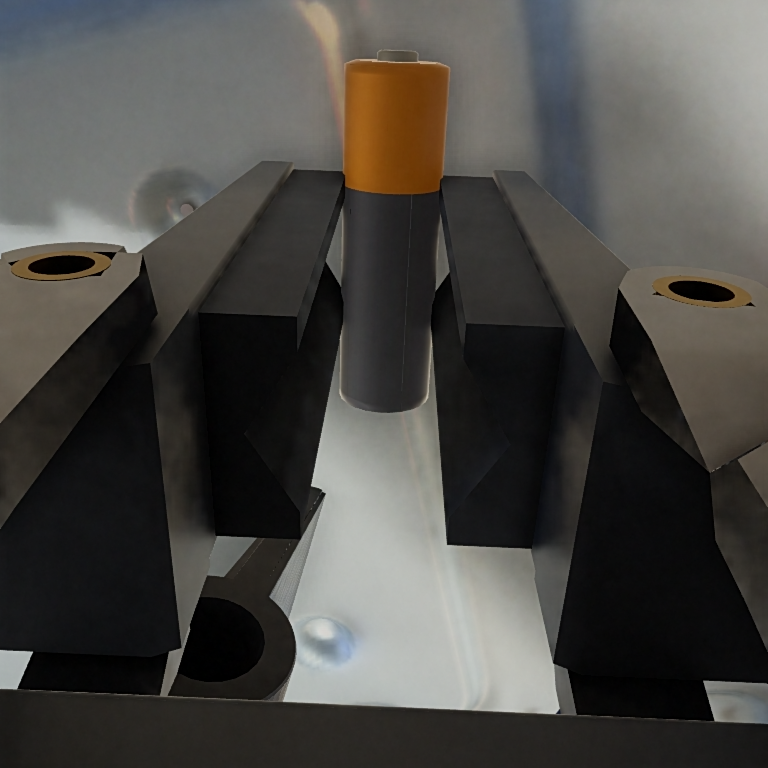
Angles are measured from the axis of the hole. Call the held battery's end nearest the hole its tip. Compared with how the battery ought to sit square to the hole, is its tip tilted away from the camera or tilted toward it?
Toward it

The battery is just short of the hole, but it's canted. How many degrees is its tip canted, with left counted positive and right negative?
-14°

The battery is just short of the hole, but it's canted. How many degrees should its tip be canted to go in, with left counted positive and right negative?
+14°

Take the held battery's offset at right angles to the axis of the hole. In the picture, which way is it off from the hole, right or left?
right

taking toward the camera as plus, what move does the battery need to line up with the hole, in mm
+21.1 mm
